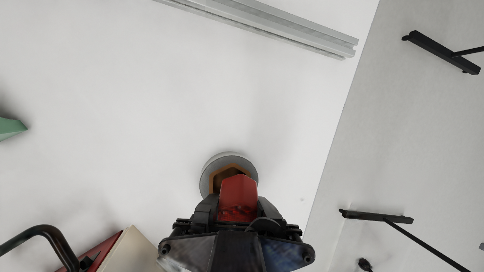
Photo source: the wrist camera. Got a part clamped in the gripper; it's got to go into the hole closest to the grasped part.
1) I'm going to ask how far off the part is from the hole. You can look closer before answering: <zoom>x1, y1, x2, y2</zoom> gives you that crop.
<zoom>190, 150, 290, 250</zoom>
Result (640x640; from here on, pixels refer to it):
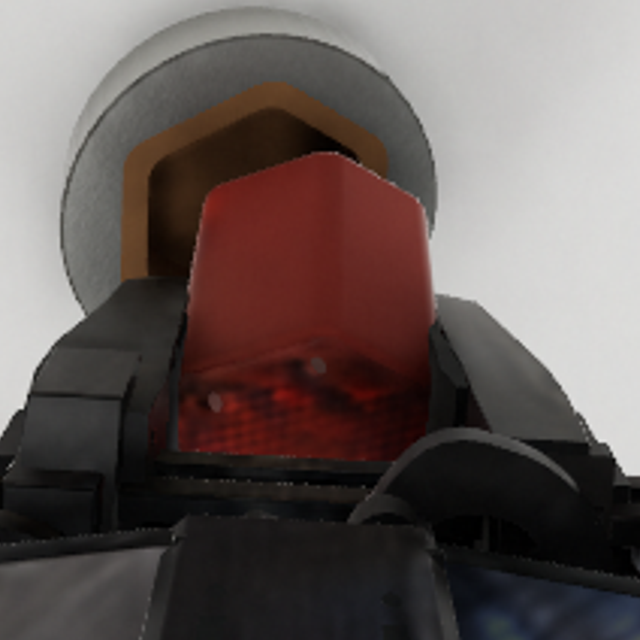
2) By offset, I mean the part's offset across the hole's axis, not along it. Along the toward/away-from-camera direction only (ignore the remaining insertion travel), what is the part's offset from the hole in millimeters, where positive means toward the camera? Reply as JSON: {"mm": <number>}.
{"mm": -3.2}
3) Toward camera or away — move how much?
3.2 mm toward the camera.
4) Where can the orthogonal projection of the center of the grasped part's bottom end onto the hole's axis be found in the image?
(263, 242)
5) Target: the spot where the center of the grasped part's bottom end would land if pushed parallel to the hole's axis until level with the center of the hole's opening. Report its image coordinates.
(303, 215)
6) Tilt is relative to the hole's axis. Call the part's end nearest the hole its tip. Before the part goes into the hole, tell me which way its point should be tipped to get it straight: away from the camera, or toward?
Away
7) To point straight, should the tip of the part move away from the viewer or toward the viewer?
away
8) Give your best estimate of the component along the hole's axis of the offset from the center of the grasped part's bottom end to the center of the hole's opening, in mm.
8.9 mm
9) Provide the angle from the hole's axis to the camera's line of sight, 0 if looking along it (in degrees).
29°
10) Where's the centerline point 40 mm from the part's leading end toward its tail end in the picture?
(304, 436)
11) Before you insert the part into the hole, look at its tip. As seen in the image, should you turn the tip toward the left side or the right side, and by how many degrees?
The left side, 17 degrees
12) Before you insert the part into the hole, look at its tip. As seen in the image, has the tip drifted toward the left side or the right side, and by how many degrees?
The right side, 17 degrees
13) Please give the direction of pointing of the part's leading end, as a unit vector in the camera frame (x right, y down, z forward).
[0.01, -0.43, 0.90]
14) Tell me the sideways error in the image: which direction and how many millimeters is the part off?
Right, 8.5 mm
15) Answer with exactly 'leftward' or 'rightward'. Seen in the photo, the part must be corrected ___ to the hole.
leftward
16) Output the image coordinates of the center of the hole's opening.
(256, 218)
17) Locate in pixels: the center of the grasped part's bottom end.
(312, 239)
